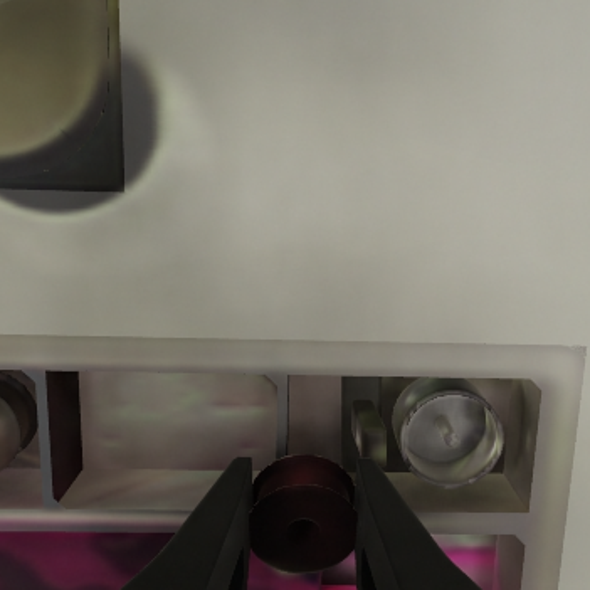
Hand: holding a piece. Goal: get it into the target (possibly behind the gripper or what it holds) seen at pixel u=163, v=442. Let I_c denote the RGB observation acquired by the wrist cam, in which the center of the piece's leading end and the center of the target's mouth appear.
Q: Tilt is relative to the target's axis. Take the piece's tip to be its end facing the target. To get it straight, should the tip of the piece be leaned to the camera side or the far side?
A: Lean it 11° to the far side.
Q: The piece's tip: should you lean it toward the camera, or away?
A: away
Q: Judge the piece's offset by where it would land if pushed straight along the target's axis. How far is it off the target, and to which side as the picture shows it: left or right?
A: 28.8 mm to the right
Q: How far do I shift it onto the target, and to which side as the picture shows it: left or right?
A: 28.8 mm to the left
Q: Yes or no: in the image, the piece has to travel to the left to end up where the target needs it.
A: Yes
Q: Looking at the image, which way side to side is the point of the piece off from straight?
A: Left
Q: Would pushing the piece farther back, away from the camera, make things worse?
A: Yes
